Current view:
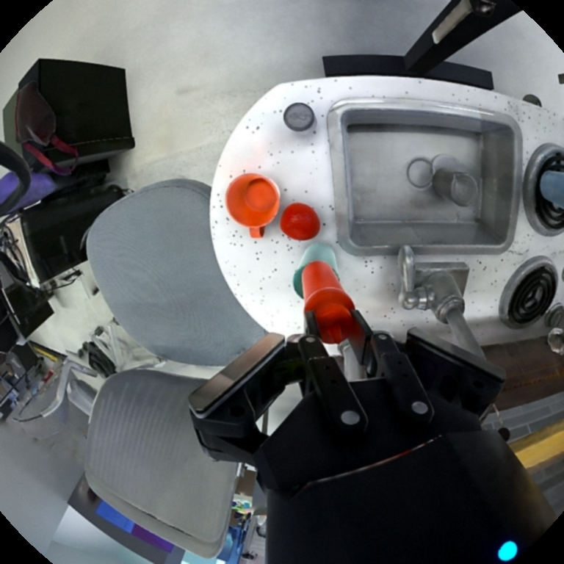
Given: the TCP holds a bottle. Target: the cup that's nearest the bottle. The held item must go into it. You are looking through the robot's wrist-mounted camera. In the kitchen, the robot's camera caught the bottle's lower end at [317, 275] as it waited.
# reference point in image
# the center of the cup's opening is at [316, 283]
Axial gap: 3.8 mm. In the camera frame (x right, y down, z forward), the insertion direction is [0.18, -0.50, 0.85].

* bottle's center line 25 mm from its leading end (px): [321, 286]
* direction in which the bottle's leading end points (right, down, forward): [0.01, -0.41, 0.91]
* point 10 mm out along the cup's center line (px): [315, 289]
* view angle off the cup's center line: 30°
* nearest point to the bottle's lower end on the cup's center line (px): [315, 285]
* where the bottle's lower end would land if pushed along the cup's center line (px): [317, 273]
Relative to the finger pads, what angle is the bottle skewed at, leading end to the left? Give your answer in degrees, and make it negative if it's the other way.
0
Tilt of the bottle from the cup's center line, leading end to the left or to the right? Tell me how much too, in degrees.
10° left
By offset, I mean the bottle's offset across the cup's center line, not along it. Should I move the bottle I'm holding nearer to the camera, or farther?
I should move it farther.
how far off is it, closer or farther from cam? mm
closer, 11.7 mm
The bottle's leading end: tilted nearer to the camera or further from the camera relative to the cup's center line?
further
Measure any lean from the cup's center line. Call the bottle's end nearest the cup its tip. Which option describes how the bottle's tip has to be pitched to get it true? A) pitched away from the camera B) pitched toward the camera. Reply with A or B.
B
